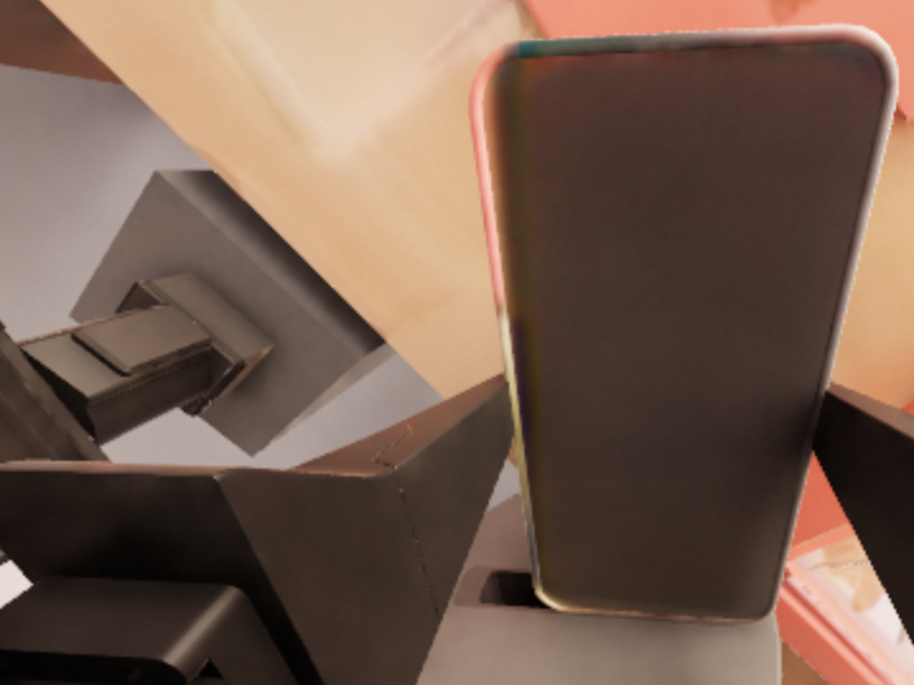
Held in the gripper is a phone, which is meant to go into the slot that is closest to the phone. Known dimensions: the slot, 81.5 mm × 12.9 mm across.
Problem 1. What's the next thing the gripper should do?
Move the phone 20.6 mm left and 4.5 mm away from the camera. Then slide it straight in.
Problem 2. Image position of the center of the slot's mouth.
(592, 593)
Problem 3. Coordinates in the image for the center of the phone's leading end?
(651, 605)
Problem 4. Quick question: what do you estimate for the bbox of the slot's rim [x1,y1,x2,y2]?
[476, 570, 710, 621]
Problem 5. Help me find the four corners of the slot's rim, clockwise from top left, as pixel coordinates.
(489, 570), (705, 584), (710, 621), (476, 603)
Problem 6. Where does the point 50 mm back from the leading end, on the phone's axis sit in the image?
(655, 495)
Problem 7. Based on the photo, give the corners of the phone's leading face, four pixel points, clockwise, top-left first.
(559, 585), (746, 597), (753, 628), (553, 614)
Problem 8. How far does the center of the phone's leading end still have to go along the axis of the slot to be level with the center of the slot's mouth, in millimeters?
0.4 mm
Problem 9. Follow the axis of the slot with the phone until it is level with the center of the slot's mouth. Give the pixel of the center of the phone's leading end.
(651, 606)
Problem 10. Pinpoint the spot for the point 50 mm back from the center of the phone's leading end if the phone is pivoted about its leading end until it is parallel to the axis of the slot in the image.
(654, 496)
